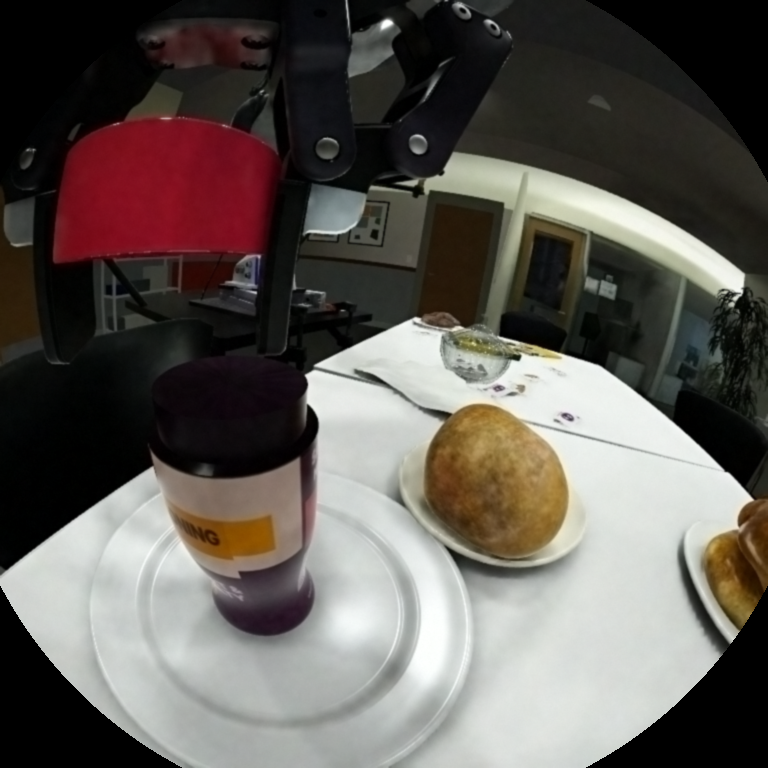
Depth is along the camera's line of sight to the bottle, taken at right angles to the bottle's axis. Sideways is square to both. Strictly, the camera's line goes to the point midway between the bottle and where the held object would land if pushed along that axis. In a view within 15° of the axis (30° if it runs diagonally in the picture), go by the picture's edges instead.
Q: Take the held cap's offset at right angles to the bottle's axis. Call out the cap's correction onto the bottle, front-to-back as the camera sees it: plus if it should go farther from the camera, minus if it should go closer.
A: +2 mm
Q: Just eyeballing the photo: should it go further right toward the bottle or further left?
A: It should go further right.
